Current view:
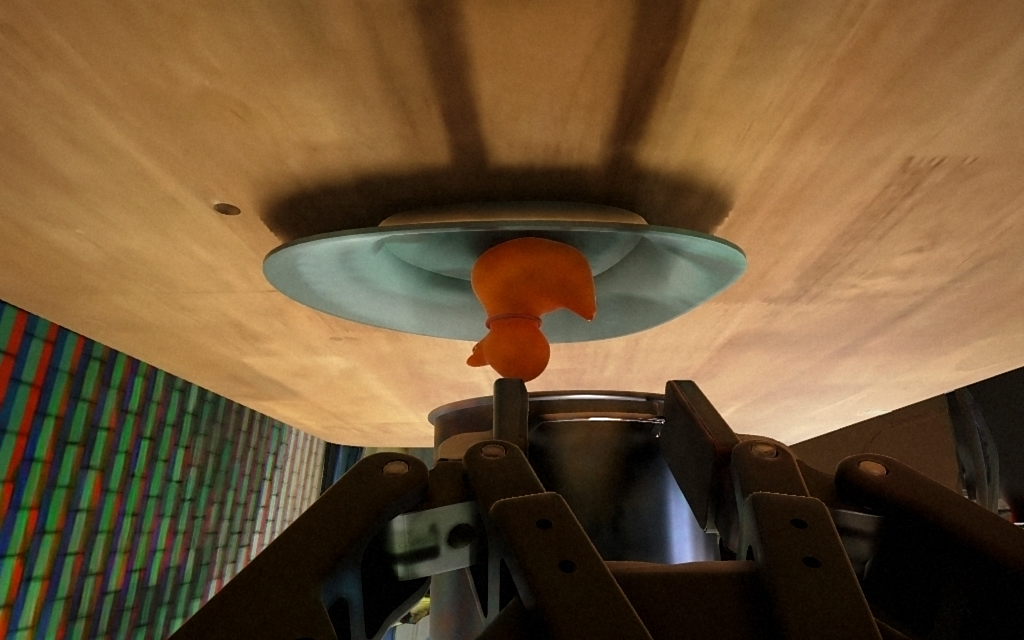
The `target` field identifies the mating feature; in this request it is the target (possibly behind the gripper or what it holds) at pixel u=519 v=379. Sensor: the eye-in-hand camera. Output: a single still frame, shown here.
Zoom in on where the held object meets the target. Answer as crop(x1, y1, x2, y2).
crop(280, 160, 760, 640)
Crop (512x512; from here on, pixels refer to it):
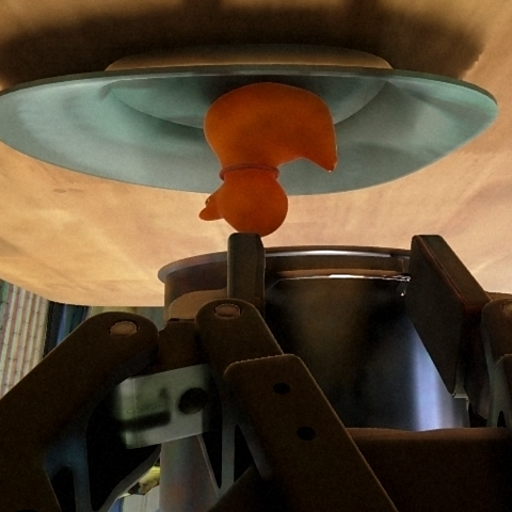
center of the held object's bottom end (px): (307, 273)
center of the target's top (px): (255, 233)
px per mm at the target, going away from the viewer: 0.7
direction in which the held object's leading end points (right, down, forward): [-0.01, -0.95, 0.30]
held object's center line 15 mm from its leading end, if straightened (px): (308, 320)
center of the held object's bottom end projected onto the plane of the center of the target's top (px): (306, 224)
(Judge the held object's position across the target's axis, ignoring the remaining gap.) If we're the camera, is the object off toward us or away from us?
toward us
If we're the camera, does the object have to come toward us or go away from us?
away from us
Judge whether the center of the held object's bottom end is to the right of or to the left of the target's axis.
right
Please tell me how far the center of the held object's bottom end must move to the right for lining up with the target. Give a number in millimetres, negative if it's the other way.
-17.2
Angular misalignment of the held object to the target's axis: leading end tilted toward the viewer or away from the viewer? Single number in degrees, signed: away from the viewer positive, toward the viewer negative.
-1
